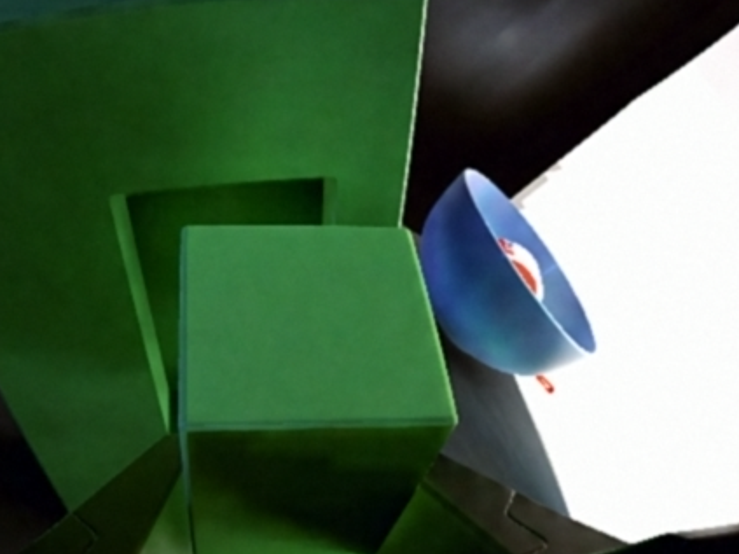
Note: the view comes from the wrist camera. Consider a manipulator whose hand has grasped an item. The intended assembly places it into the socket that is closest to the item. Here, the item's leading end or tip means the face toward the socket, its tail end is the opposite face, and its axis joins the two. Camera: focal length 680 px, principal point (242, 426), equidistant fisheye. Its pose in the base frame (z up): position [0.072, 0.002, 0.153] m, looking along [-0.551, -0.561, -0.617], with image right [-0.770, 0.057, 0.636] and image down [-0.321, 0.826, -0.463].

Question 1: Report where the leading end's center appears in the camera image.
(280, 361)
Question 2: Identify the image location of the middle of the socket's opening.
(236, 330)
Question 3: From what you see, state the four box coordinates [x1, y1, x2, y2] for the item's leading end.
[181, 223, 410, 451]
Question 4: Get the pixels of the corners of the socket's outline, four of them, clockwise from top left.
(108, 195), (337, 176), (322, 424), (168, 436)
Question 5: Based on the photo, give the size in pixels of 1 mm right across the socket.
5.5
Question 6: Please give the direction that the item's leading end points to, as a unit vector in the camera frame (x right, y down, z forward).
[-0.04, -0.87, 0.49]
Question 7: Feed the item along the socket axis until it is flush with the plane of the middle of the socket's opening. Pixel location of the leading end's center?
(271, 291)
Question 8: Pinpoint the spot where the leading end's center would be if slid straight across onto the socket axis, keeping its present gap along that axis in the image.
(240, 399)
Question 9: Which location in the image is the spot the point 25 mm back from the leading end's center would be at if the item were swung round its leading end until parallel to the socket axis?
(296, 503)
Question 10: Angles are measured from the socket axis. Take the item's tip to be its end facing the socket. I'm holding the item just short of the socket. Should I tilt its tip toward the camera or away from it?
Away from the camera.
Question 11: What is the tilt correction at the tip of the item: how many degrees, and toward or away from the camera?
5° away from the camera
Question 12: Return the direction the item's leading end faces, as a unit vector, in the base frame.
[0.04, -1.00, 0.07]
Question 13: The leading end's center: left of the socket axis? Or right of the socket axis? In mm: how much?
right, 7 mm
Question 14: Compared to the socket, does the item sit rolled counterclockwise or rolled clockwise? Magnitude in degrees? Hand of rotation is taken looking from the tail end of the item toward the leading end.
clockwise, 5°
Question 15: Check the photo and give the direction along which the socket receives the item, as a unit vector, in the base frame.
[0.00, -1.00, 0.00]
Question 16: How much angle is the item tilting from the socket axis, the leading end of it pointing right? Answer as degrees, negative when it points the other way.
1
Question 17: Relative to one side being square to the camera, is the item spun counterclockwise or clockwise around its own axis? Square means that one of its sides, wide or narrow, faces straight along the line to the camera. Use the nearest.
clockwise
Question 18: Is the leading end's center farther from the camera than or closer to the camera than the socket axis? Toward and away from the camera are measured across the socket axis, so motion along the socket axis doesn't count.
closer
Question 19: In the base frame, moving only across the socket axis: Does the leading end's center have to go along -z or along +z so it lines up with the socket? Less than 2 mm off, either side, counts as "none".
-z
